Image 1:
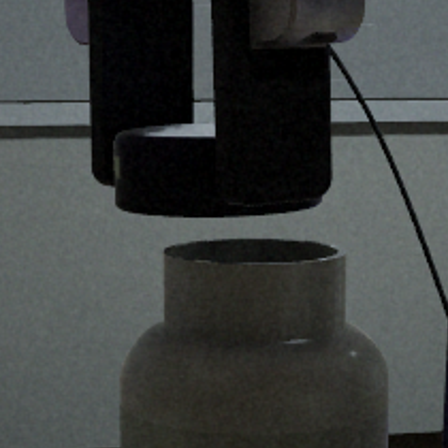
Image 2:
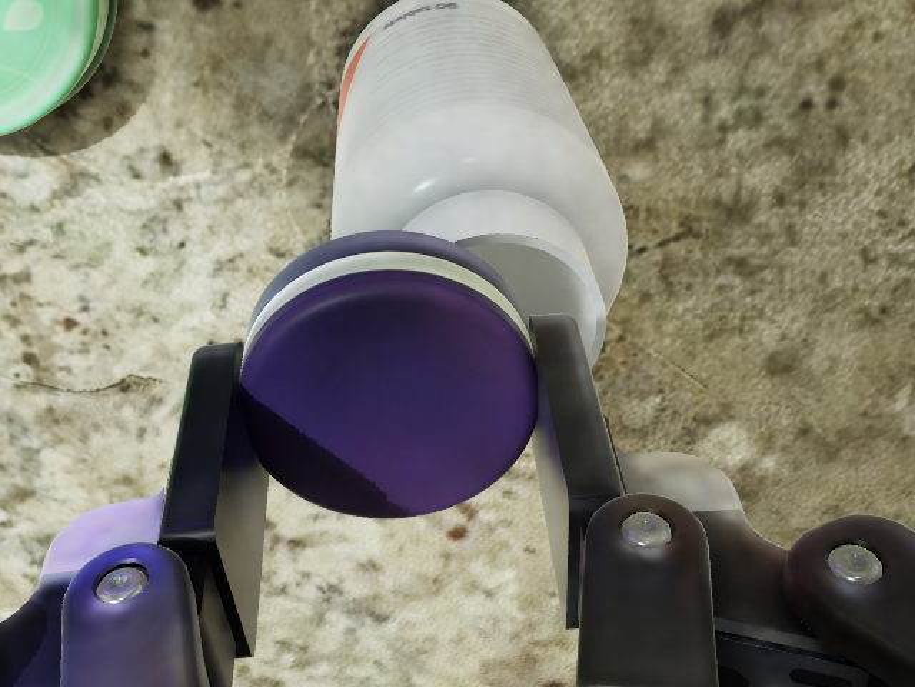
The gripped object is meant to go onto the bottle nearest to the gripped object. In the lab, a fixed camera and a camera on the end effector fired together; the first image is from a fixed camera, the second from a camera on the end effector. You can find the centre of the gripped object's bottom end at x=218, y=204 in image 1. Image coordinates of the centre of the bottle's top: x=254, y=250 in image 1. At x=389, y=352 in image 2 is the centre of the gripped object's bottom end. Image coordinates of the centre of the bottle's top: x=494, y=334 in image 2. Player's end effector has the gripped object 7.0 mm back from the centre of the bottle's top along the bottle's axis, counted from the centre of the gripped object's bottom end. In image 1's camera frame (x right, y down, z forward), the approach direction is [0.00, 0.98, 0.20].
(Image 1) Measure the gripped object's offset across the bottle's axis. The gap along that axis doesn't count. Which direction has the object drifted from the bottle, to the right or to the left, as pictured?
It has drifted to the left.
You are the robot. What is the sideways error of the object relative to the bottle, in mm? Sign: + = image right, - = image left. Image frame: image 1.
-6.8 mm
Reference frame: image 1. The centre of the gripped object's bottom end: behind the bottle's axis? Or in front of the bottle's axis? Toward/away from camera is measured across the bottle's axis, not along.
Behind
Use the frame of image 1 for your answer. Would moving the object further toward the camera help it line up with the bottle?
Yes
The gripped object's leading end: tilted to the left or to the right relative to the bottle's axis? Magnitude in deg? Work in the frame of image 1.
1° right
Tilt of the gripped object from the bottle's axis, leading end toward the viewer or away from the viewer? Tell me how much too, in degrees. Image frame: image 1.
1° away
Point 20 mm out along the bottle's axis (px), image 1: x=255, y=142
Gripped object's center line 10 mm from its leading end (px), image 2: x=390, y=395
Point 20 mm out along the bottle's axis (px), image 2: x=510, y=416
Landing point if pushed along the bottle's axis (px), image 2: x=388, y=325
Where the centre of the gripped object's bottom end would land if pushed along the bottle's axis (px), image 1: x=218, y=240
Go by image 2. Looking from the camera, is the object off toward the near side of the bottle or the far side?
Near side
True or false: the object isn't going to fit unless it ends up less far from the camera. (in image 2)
False
